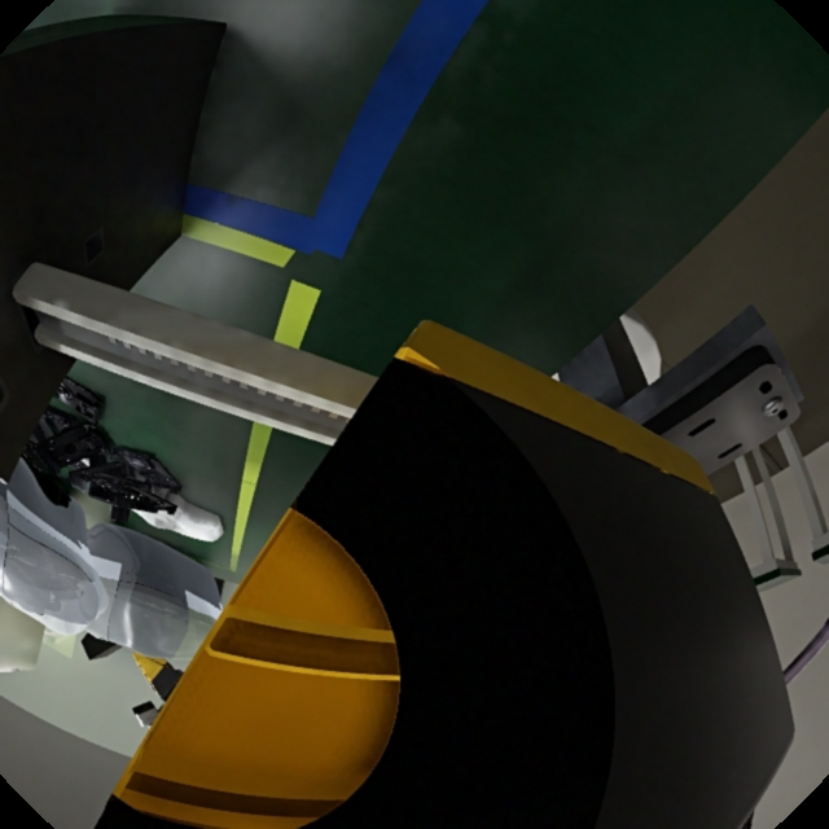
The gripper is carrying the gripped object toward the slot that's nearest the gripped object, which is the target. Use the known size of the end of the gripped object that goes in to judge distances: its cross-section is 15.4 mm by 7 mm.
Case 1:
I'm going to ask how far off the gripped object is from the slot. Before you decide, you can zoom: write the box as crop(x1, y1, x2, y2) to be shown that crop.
crop(0, 180, 410, 590)
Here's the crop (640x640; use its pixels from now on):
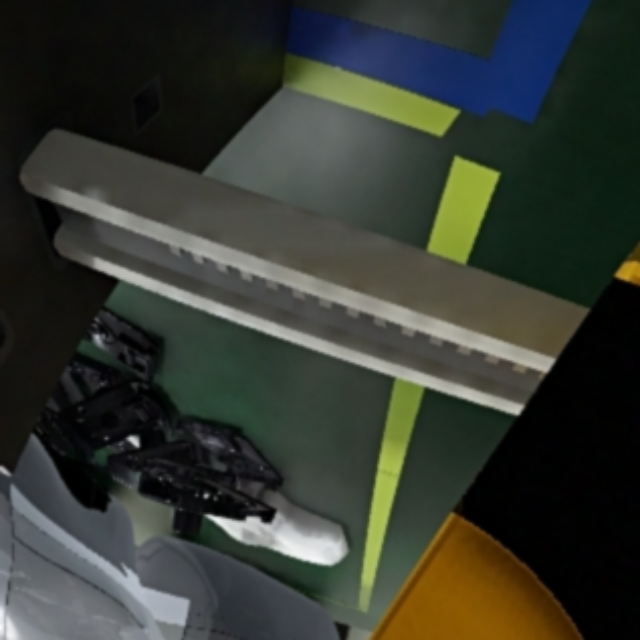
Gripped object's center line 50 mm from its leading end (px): (453, 333)
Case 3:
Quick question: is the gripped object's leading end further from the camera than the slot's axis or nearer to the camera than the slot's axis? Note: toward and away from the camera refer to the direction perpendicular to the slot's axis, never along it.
Nearer
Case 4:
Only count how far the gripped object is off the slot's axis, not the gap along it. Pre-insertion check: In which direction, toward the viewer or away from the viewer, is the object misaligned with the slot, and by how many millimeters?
Toward the viewer, 5.0 mm
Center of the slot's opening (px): (59, 194)
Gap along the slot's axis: 2.8 mm
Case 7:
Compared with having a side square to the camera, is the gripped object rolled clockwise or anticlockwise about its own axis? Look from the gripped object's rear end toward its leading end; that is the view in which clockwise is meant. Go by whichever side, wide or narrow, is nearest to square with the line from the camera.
Clockwise
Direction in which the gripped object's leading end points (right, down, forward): [-0.89, -0.30, -0.35]
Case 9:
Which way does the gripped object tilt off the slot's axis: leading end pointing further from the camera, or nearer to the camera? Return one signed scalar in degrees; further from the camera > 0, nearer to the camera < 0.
-1
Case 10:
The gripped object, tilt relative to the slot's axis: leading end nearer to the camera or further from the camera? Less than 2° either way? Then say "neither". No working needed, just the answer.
neither
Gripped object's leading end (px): (51, 193)
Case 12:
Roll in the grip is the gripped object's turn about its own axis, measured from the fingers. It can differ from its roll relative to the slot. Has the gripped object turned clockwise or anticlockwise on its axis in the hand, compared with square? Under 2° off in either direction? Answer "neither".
Anticlockwise
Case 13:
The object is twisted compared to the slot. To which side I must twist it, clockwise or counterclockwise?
Clockwise
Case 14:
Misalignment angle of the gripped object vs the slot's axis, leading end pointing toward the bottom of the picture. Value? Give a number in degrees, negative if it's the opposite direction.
1
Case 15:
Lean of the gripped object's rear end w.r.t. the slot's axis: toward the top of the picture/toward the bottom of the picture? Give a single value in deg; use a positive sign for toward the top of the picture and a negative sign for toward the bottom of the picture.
1
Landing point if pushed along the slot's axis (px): (36, 187)
